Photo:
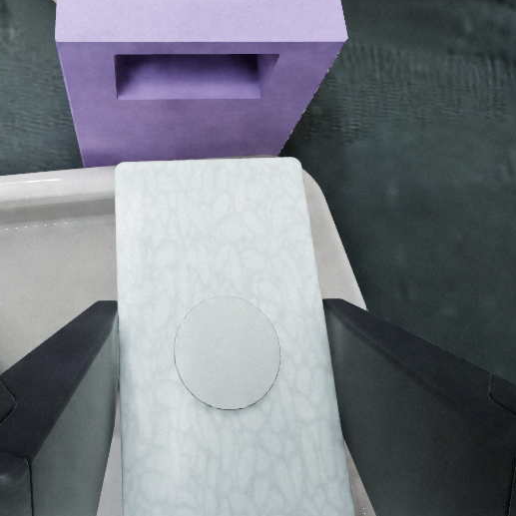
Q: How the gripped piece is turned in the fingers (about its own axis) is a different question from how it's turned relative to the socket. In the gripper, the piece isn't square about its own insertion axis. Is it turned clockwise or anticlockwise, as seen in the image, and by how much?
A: clockwise, 3.6°
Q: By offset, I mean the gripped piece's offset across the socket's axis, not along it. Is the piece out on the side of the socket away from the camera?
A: No
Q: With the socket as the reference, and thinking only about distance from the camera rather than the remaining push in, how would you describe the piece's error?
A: Closer to the camera than the target
